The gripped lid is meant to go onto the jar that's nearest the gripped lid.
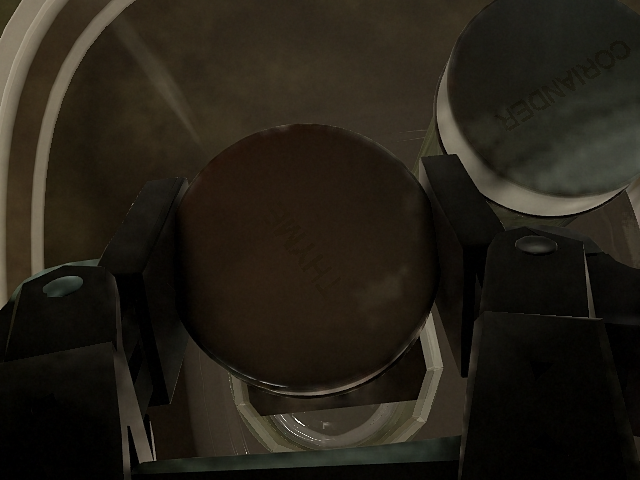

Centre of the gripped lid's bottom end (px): (308, 268)
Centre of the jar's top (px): (334, 359)
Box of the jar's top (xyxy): [227, 254, 440, 471]
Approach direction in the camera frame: [0.01, 0.23, 0.97]
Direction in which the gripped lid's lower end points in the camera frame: [0.05, 0.24, 0.97]
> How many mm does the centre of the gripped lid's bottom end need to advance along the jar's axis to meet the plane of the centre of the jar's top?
Unclear when looking along the axis: roughly 0 to 7 mm. A side view would help.
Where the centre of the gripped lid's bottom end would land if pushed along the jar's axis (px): (308, 272)
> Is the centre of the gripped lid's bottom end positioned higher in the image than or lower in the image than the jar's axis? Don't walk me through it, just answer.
Higher
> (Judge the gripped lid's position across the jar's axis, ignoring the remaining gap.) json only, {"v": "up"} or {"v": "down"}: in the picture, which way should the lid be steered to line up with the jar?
{"v": "down"}
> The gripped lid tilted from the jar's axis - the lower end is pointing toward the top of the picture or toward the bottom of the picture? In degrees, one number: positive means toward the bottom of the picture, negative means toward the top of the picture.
1
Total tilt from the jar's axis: 2°
